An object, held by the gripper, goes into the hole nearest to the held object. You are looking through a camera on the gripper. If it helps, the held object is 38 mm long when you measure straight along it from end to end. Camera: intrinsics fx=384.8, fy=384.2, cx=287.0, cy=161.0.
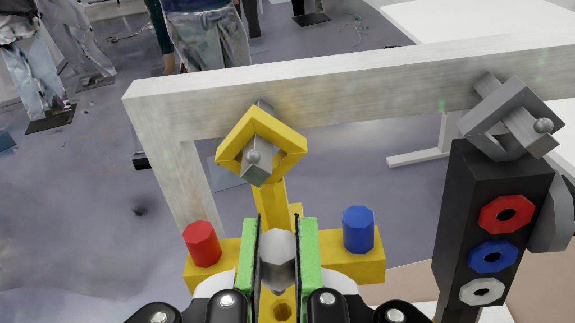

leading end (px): (278, 292)
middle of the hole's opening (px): (282, 310)
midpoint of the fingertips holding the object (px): (276, 241)
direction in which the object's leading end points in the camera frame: [0.00, 0.71, 0.70]
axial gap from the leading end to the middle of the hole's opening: 16 mm
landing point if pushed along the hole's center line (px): (282, 310)
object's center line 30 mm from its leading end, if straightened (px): (267, 249)
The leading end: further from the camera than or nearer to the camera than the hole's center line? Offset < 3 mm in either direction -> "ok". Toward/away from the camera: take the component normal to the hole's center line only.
ok
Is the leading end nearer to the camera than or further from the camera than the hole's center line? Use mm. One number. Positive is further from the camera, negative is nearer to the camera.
0
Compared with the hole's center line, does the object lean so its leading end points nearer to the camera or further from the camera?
further
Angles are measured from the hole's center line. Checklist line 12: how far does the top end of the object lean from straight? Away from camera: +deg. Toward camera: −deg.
-8°
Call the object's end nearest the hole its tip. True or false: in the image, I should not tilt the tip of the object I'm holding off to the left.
True
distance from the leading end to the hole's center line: 1 mm
